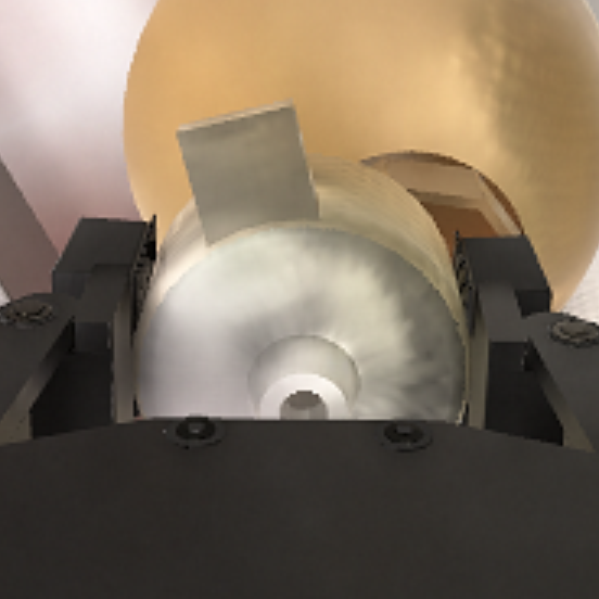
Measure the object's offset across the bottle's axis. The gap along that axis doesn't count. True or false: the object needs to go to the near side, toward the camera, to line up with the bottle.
False
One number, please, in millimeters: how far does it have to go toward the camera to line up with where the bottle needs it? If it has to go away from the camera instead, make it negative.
-4.5 mm
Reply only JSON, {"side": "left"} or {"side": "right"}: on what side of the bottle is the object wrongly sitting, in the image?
{"side": "left"}
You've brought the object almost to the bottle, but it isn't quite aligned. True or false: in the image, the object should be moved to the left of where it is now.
False
